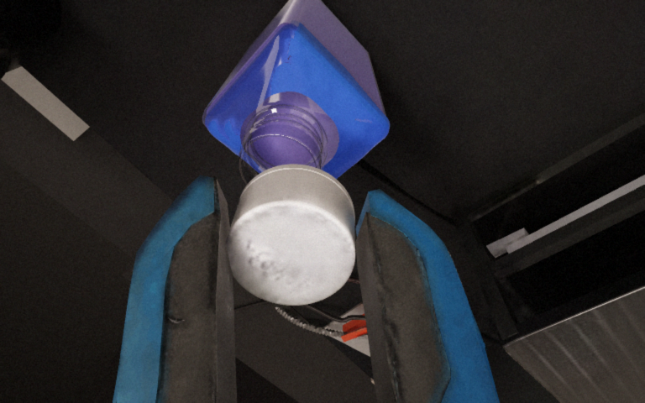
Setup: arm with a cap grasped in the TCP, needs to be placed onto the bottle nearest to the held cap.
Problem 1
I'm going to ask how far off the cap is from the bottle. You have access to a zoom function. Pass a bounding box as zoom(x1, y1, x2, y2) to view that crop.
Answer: zoom(200, 70, 440, 310)
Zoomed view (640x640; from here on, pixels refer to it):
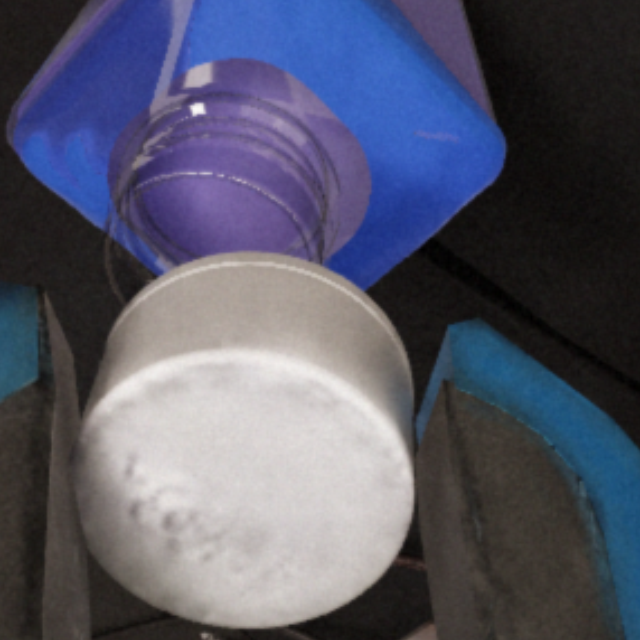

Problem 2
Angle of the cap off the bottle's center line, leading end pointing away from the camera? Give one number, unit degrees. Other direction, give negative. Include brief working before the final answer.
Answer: If it were straight, the cap would be seen about 38° from end-on
It's seen about 32° from end-on
Its rear end leans 38 - 32 = 6° towards the camera, so its leading end points away from the camera
Answer: 6

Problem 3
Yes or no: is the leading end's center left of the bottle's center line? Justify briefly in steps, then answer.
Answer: Leading end at [256, 393], bottle at [210, 269]
Gap along the axis ≈ 29.0 mm
Pushed straight on, it lands at [271, 278]
Its miss has a component of 61.8 px right
Scale that way ≈ 6.57 px/mm
Offset = 61.8 / 6.57 = 9.4 mm
Answer: No

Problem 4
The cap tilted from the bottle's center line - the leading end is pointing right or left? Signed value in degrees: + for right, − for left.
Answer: 1

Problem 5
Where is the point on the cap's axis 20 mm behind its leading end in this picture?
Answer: [241, 486]

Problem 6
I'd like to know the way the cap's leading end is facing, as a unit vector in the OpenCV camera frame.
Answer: [0.02, -0.49, 0.87]

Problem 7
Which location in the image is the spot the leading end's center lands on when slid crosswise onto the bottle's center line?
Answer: [184, 383]
